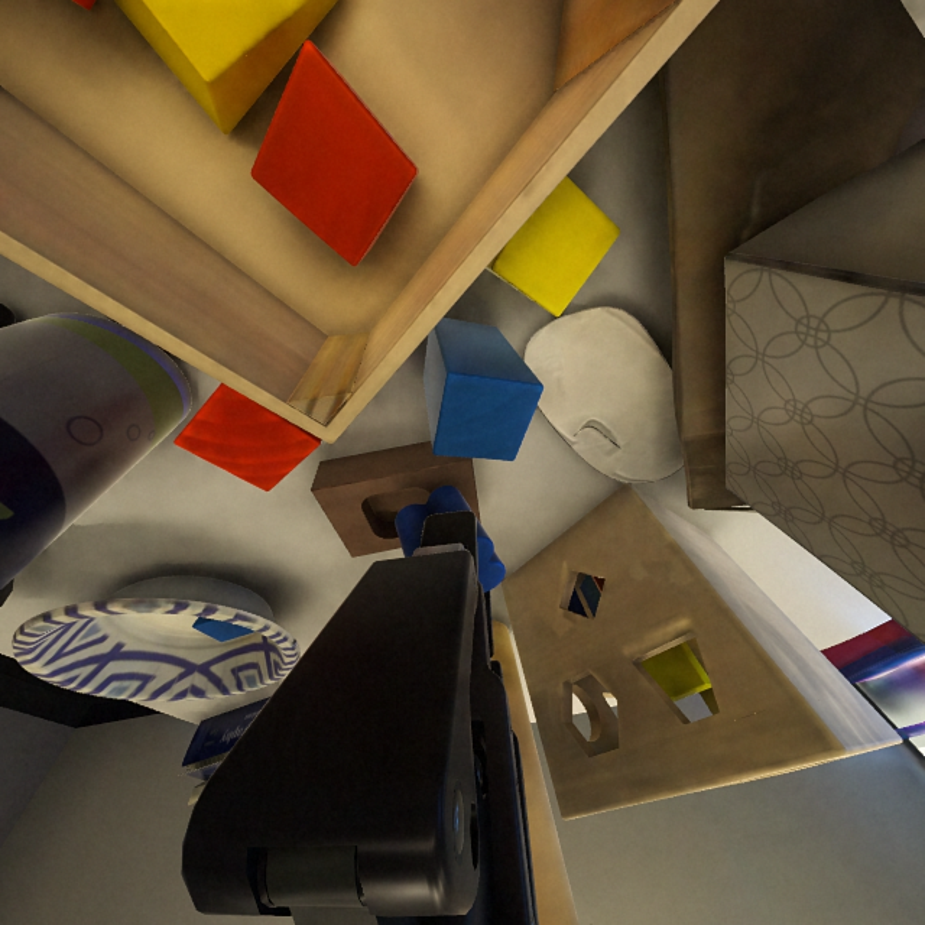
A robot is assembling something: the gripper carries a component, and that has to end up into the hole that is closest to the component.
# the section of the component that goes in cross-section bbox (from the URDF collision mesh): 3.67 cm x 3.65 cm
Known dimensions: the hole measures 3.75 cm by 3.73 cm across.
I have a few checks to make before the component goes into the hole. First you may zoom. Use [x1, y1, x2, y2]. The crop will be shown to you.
[310, 350, 580, 620]
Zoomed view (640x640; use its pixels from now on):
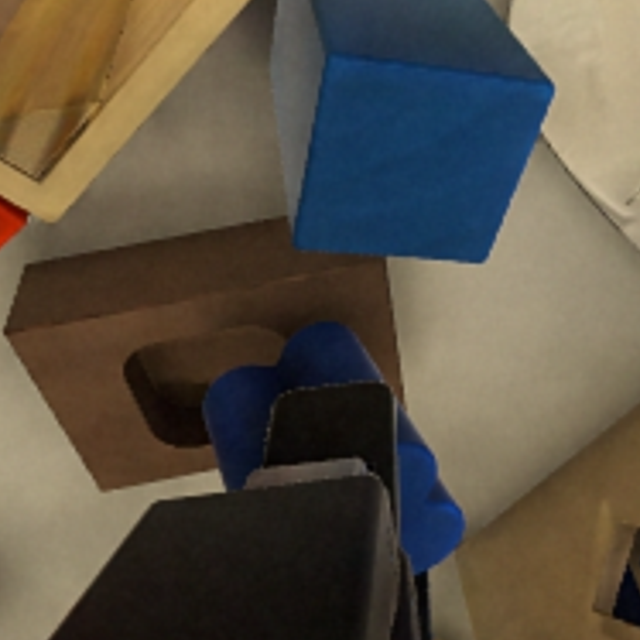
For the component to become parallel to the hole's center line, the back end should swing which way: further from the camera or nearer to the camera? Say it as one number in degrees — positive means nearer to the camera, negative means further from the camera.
-12
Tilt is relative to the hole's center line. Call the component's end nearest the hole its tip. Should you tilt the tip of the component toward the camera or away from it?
toward
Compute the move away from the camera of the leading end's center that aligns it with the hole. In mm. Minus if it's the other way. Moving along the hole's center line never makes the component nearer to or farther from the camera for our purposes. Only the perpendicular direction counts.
5.7
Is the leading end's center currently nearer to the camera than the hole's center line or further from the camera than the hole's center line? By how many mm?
5.7 mm nearer
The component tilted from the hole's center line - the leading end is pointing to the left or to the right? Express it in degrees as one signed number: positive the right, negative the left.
-13
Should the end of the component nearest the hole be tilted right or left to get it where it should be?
right
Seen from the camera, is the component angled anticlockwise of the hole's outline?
Yes
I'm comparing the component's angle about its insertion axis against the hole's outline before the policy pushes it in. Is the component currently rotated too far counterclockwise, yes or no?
Yes.
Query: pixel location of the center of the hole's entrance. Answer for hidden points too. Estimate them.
(218, 390)
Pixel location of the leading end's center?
(298, 406)
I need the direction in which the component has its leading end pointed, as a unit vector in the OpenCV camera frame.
[-0.37, -0.43, 0.82]
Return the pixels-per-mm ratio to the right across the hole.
4.4
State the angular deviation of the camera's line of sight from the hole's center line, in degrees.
48
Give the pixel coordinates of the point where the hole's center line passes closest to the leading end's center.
(217, 428)
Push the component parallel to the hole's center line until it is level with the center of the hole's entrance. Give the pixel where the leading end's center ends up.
(295, 369)
